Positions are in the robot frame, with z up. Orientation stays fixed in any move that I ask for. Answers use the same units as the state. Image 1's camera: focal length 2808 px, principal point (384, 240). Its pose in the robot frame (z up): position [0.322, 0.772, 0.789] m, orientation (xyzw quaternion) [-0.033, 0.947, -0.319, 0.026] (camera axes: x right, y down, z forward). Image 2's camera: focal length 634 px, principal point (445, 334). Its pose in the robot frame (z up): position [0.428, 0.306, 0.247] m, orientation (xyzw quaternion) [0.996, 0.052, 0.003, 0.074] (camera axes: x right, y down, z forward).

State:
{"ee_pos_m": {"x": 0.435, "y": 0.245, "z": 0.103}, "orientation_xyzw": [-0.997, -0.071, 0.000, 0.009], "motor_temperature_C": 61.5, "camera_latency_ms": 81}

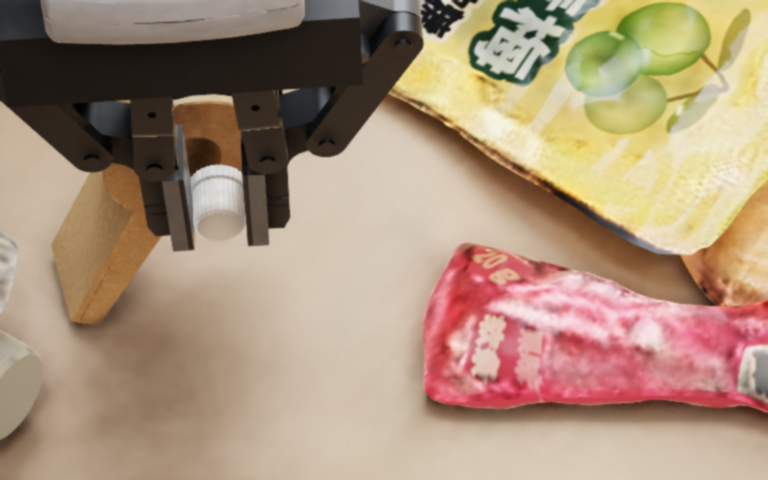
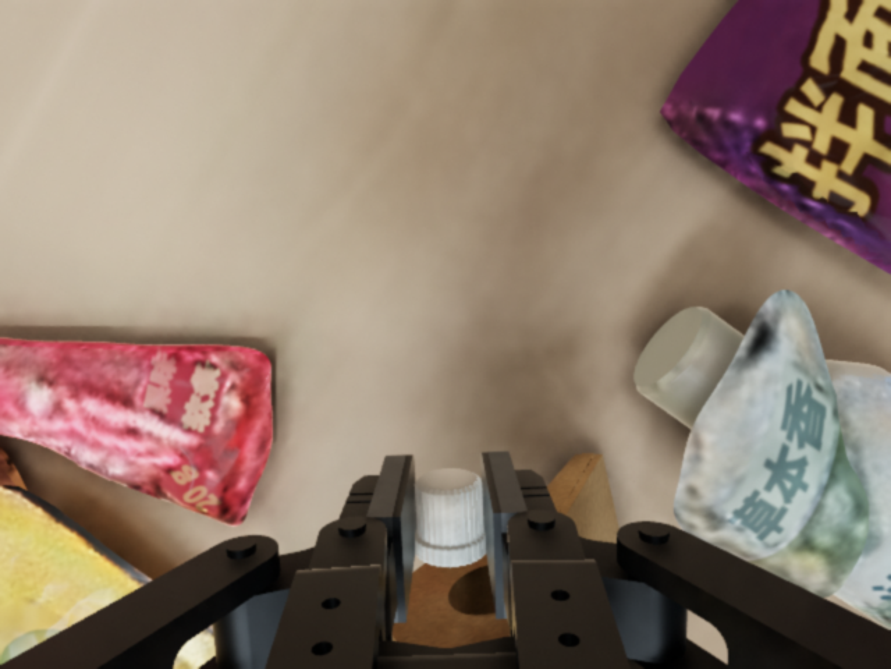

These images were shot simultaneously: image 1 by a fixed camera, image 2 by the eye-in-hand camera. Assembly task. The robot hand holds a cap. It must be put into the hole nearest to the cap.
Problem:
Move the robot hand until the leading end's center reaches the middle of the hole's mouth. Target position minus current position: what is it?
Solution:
{"x": 0.011, "y": -0.011, "z": -0.005}
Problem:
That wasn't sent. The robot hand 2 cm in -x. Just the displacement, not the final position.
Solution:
{"x": -0.020, "y": 0.000, "z": 0.000}
